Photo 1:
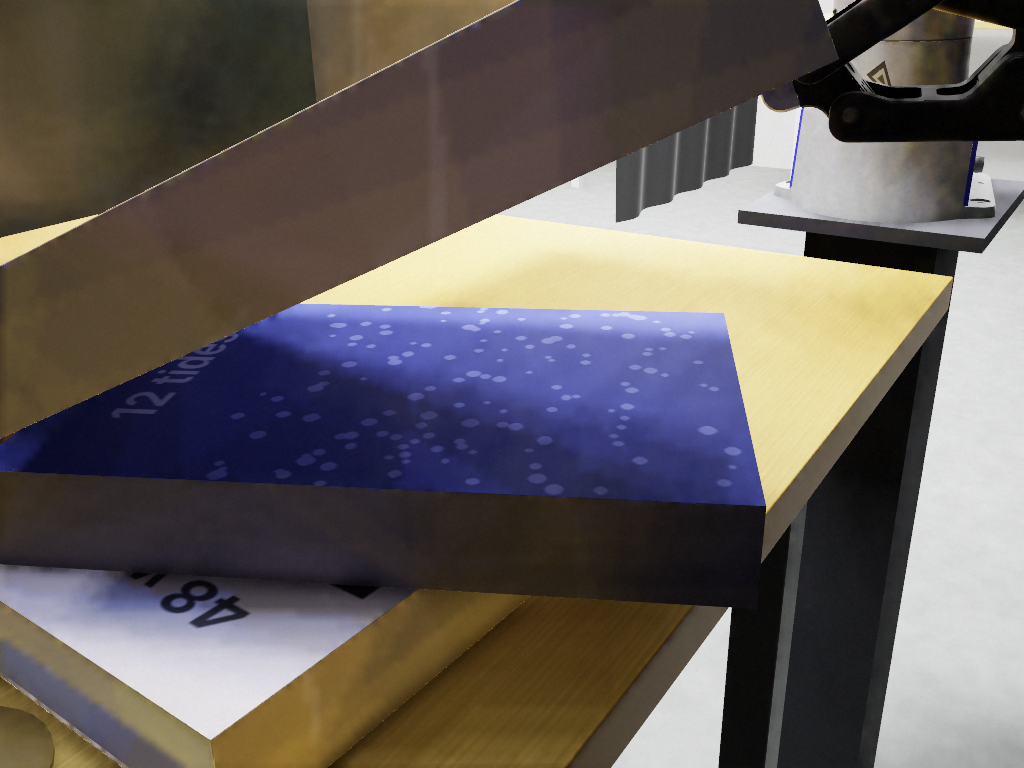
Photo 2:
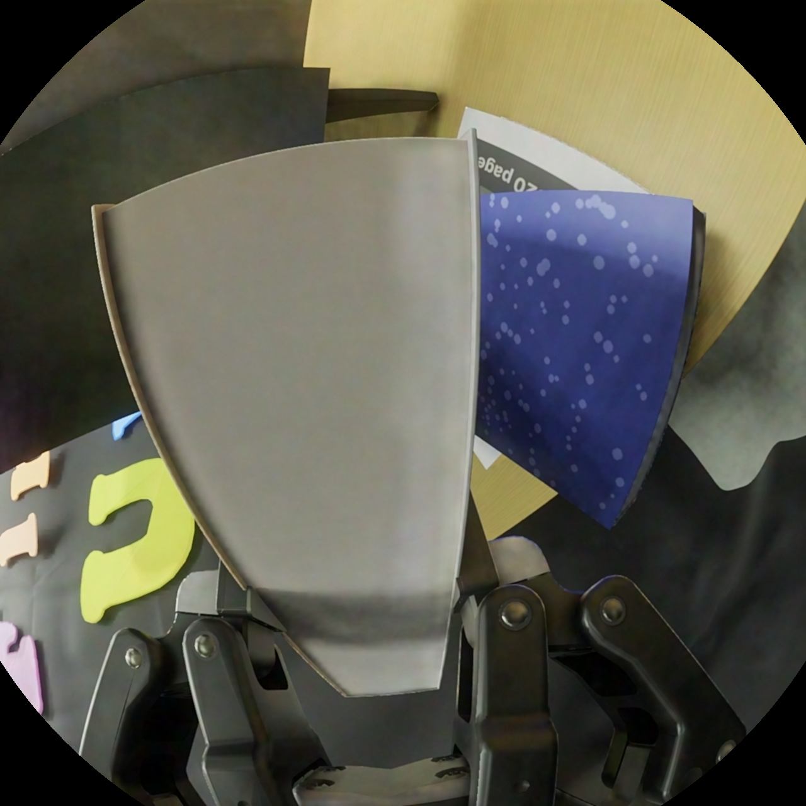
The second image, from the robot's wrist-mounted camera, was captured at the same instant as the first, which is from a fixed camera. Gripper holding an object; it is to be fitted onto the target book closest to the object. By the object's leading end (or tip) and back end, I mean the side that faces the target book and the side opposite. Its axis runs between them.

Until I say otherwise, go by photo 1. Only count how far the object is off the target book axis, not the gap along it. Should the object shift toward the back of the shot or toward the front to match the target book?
Toward the back
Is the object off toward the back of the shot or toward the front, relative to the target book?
Toward the front
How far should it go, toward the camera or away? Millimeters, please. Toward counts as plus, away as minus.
-15.0 mm
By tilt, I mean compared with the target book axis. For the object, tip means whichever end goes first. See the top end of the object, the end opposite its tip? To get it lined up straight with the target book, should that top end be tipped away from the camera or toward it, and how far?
Toward the camera, 8 degrees.
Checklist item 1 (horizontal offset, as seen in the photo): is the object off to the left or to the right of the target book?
Right
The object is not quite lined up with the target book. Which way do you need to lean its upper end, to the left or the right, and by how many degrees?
To the right, 23°
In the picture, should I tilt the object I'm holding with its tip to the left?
Yes
